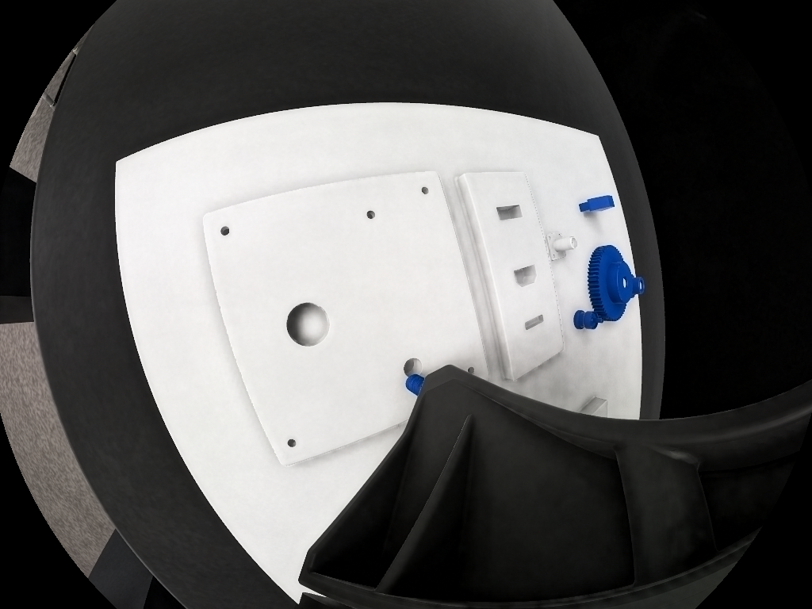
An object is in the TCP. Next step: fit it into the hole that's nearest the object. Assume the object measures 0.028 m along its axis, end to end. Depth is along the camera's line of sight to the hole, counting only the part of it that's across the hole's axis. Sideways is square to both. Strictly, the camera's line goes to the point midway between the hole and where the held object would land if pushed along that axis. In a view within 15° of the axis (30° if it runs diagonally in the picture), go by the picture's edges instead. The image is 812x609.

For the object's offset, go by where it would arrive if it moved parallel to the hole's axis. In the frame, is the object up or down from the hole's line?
It's down from the line in the frame.
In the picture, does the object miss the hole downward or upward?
It misses downward in the picture.
